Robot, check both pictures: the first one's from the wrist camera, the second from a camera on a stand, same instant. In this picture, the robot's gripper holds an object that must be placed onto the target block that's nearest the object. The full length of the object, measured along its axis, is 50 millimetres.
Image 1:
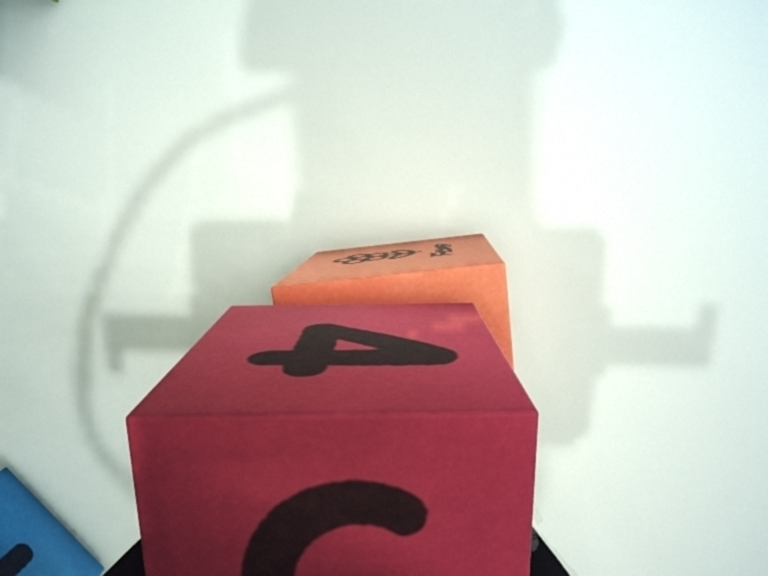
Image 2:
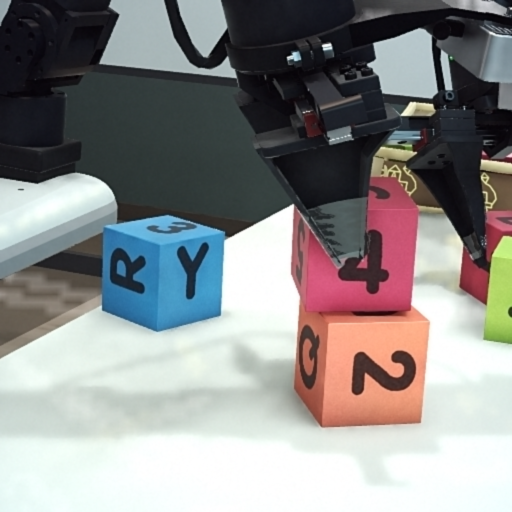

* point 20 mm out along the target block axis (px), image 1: (393, 425)
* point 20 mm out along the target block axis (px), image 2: (366, 265)
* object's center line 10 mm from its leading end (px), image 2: (350, 272)
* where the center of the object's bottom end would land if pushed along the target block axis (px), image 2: (348, 299)
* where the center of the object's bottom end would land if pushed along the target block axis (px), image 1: (357, 407)
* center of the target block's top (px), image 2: (363, 305)
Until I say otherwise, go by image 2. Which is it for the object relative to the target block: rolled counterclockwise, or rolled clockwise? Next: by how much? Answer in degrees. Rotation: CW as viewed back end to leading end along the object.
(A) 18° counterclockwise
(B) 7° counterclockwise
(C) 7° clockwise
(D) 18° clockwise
C
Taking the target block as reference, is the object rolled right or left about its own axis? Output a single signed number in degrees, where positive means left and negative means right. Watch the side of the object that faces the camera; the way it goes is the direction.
7
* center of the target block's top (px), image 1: (398, 384)
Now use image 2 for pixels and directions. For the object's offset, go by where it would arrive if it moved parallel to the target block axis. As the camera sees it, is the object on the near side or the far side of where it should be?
the far side
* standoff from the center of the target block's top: 3.9 mm
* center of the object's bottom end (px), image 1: (354, 414)
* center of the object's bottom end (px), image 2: (348, 291)
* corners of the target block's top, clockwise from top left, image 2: (299, 291), (395, 289), (431, 321), (328, 323)
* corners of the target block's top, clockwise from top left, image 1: (268, 286), (506, 260), (524, 479), (303, 494)
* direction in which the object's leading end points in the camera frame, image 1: [-0.01, -0.24, 0.97]
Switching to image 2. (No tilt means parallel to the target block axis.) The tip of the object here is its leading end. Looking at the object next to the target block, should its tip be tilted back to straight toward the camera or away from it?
Its tip should be tilted back toward the camera.
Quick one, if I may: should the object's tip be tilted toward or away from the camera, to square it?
Toward
